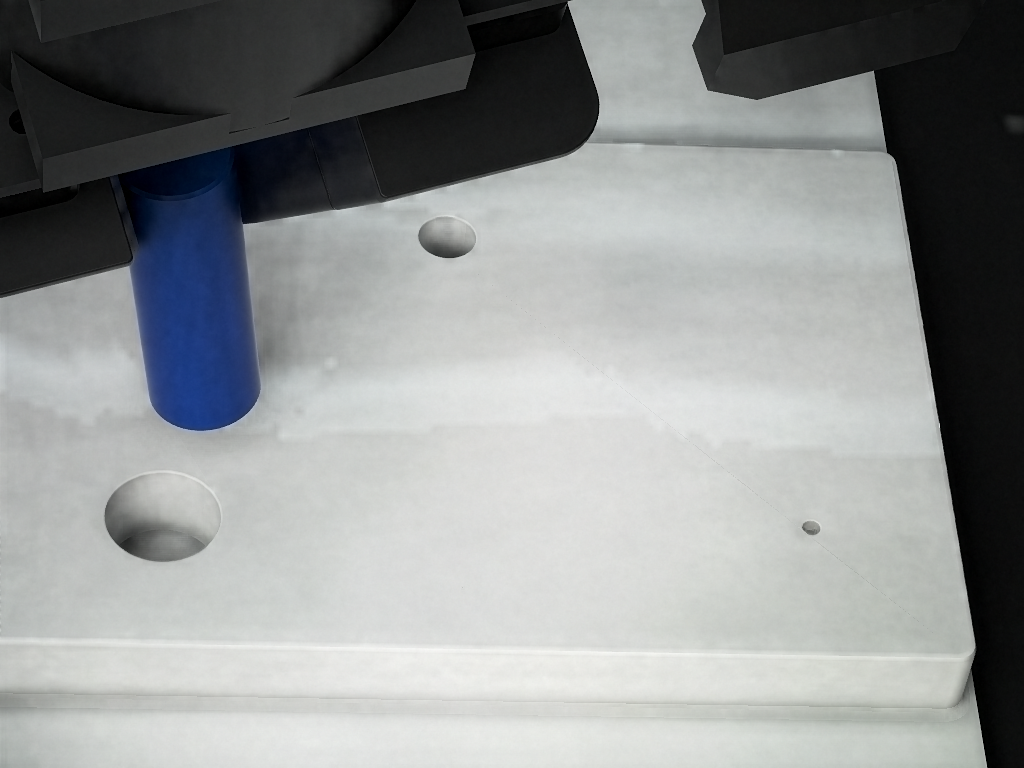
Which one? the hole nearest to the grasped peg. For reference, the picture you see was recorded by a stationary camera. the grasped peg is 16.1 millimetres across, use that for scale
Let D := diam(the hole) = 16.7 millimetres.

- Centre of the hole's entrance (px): (163, 515)
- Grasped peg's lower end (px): (205, 389)
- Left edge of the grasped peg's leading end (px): (148, 391)
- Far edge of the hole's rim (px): (164, 471)
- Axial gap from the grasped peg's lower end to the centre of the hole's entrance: 21.6 mm
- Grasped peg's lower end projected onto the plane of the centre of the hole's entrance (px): (202, 485)
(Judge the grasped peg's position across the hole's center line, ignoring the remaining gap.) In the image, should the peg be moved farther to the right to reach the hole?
No
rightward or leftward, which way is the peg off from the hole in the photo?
rightward
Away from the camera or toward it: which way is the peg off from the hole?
away
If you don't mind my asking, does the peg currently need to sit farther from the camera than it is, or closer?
closer
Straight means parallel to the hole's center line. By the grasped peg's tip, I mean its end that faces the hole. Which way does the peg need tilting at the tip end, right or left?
Left
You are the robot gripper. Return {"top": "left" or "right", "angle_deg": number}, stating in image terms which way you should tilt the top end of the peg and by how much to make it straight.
{"top": "right", "angle_deg": 6}
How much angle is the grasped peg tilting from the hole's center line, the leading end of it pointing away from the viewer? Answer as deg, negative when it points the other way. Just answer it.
2
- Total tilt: 6°
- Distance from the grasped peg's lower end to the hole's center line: 8.1 mm
